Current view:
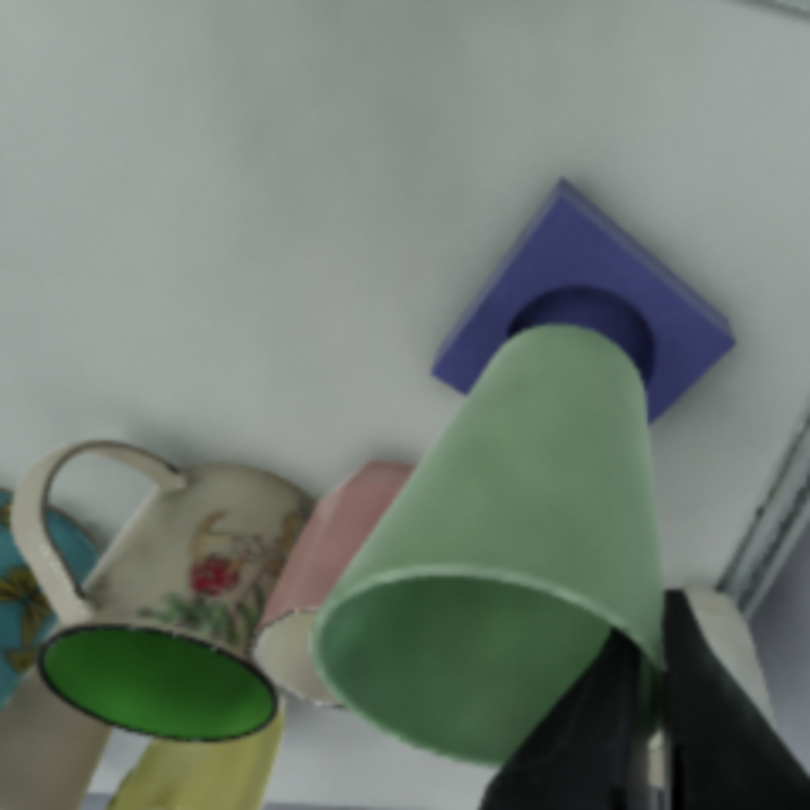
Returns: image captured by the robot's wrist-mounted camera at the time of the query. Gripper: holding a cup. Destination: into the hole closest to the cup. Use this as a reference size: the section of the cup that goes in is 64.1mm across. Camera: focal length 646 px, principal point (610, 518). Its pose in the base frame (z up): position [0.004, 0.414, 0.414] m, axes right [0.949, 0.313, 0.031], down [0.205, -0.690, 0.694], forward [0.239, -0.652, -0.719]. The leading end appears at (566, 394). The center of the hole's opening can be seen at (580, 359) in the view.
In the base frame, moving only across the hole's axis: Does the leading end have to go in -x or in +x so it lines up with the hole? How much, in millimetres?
+x, 8.0 mm

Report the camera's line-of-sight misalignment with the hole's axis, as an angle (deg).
30 degrees

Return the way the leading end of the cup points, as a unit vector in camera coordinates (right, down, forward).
[0.10, -0.69, 0.72]

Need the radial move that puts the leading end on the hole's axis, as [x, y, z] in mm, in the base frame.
[8.0, -9.0, 0.0]

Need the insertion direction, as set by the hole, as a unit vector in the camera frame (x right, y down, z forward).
[-0.03, -0.69, 0.72]

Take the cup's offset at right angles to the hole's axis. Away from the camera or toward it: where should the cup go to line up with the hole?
Away from it

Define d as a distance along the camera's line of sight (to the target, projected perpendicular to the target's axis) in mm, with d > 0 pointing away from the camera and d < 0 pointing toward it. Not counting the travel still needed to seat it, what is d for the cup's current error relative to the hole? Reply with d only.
-10.7

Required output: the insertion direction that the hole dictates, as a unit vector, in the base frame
[0.00, 0.00, -1.00]

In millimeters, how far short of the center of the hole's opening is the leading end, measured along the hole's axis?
Hard to tell at this size: roughly 39 to 70 mm. A closer look would help.

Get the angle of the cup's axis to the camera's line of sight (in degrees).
34 degrees

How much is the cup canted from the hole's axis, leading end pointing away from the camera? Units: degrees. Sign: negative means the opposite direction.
0

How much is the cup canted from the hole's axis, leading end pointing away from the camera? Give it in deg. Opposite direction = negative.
0

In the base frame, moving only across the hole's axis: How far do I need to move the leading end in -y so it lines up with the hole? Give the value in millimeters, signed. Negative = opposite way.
9.0

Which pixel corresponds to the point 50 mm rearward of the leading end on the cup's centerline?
(544, 478)

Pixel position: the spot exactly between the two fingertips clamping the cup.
(659, 632)

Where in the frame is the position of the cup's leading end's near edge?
(567, 322)

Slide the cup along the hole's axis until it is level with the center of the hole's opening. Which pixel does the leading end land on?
(568, 337)
